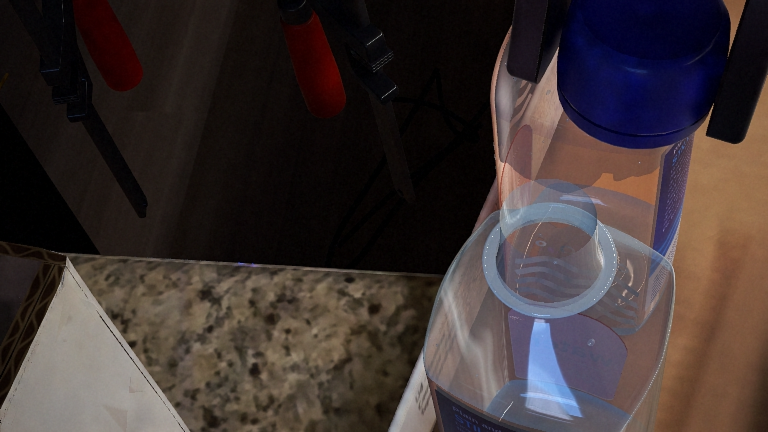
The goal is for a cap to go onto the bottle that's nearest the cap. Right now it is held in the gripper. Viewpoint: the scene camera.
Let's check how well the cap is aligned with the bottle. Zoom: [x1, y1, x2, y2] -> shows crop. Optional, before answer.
[398, 0, 768, 370]
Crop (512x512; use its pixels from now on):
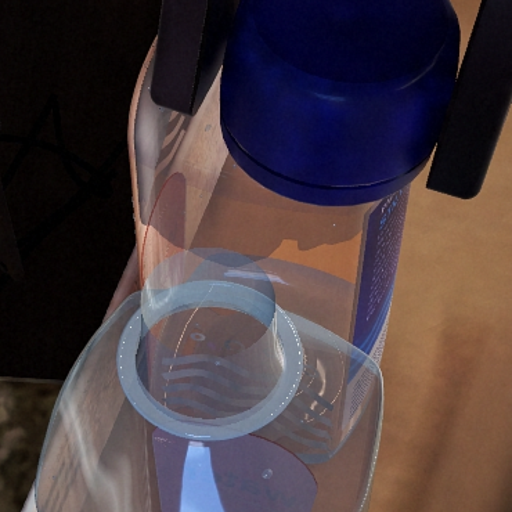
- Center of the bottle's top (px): x=207, y=300
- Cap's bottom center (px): x=325, y=129
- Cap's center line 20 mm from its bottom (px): x=347, y=25
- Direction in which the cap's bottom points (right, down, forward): [0.04, 0.60, 0.80]
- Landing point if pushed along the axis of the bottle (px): x=310, y=306
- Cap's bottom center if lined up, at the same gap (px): x=204, y=126

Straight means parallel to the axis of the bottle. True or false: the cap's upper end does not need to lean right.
true

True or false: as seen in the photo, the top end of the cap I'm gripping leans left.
False

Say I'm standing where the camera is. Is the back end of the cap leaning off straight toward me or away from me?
Away

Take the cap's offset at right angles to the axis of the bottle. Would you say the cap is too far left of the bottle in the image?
No

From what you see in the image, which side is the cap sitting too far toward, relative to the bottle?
The right

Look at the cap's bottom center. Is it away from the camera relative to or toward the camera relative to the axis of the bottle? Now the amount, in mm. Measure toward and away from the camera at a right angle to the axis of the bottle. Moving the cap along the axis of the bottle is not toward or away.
Toward, 0.4 mm

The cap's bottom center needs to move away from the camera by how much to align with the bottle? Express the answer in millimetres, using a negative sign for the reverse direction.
+0.4
